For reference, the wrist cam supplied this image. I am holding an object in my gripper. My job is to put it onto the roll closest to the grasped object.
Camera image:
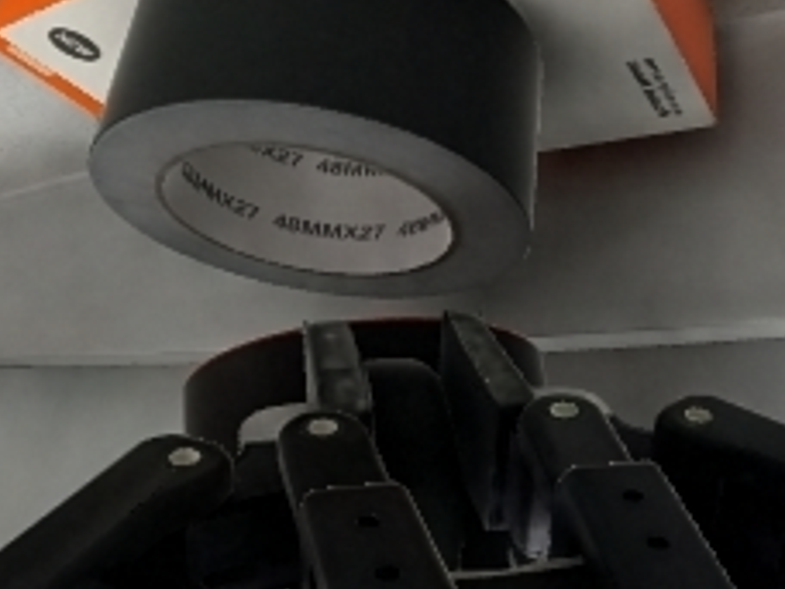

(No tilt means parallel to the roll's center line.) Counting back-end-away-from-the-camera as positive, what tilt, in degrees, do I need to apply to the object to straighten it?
4.9 degrees

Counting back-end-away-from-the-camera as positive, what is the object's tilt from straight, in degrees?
-4.9 degrees

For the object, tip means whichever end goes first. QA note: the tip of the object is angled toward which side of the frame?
Left

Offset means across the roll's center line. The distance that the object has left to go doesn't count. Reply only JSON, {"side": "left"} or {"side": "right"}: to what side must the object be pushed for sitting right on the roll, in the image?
{"side": "left"}

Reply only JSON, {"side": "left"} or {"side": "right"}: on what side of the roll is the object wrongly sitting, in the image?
{"side": "right"}
